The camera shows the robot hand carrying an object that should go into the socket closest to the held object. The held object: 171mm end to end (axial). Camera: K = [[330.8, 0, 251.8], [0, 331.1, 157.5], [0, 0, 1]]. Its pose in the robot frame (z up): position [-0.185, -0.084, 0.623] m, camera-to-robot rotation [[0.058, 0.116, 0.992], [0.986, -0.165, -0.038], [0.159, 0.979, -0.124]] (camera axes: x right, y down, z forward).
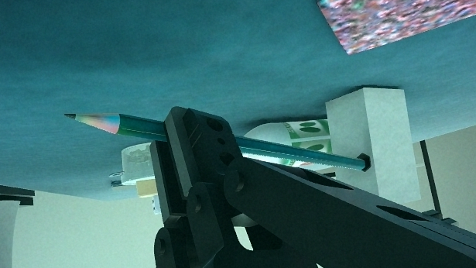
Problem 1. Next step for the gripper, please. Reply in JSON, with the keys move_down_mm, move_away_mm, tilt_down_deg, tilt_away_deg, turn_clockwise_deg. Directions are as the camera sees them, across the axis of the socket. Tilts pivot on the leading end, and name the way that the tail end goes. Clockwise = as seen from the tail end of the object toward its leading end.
{"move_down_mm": -1.2, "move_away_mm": 2.3, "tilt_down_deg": 9, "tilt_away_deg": 12, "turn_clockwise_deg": 0}
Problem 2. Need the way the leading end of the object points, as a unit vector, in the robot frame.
[0.71, 0.69, 0.13]
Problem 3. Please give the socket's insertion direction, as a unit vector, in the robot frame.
[0.55, 0.83, 0.00]
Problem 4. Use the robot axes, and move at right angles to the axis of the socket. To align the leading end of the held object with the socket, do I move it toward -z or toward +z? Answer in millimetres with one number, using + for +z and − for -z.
-1.3
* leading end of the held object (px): (360,164)
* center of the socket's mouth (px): (363,162)
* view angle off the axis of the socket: 41°
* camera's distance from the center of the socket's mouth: 23.0 cm
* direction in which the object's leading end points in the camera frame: [0.74, 0.10, 0.66]
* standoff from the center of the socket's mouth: 5.5 mm
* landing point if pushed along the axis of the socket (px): (366,163)
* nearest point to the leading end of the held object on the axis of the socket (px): (357,163)
